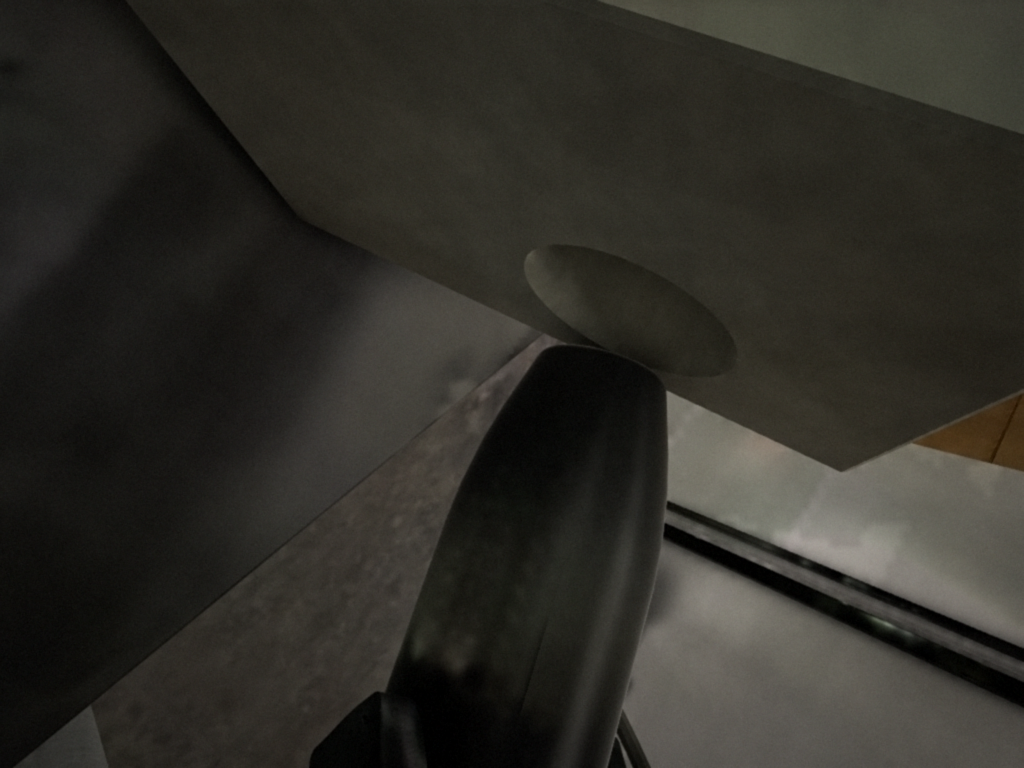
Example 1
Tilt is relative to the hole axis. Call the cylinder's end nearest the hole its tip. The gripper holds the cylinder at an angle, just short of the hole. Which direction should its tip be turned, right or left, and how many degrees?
Right, 11 degrees

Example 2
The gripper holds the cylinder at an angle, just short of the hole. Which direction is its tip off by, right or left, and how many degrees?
Left, 11 degrees

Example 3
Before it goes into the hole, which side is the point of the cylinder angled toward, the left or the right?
It's angled toward the left.

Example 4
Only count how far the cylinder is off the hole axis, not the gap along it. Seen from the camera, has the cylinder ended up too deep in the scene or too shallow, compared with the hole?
Too deep

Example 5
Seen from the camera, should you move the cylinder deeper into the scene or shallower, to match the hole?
Shallower
